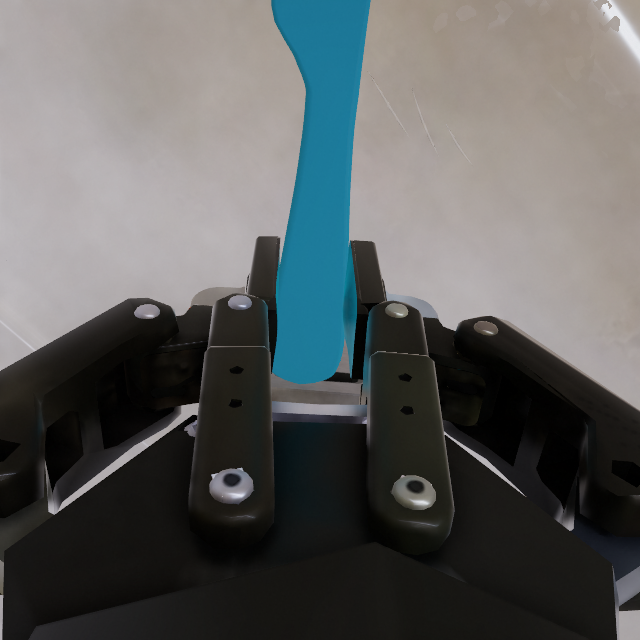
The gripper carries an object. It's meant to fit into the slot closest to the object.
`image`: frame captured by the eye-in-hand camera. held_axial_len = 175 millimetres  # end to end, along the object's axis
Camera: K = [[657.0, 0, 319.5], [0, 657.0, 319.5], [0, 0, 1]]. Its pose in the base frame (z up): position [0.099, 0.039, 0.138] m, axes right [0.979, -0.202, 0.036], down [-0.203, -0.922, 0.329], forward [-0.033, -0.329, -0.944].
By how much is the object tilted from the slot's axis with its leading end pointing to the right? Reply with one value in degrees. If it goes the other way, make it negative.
-1
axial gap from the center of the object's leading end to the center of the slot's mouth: 1.6 mm
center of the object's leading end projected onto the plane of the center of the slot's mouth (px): [300, 384]
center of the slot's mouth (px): [318, 375]
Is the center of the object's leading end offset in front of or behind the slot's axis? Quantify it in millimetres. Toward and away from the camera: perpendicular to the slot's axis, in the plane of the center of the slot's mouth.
in front, 8.8 mm
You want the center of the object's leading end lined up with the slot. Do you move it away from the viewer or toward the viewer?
away
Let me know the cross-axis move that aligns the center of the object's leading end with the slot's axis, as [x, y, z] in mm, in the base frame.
[5.9, -1.8, -8.4]
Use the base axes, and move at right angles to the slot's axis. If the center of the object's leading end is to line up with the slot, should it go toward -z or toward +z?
-z
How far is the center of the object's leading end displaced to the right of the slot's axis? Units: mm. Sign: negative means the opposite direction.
-5.6
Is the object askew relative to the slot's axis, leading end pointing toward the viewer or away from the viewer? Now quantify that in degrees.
away, 14°
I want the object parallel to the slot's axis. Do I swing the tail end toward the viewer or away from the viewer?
away
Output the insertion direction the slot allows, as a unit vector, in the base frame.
[-0.30, -0.96, 0.00]
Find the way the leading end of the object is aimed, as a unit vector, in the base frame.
[-0.28, -0.93, -0.25]
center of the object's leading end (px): [300, 380]
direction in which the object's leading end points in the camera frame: [-0.10, 0.83, 0.55]
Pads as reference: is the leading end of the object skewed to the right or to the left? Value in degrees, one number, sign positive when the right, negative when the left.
-2
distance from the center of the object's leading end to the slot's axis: 10.4 mm
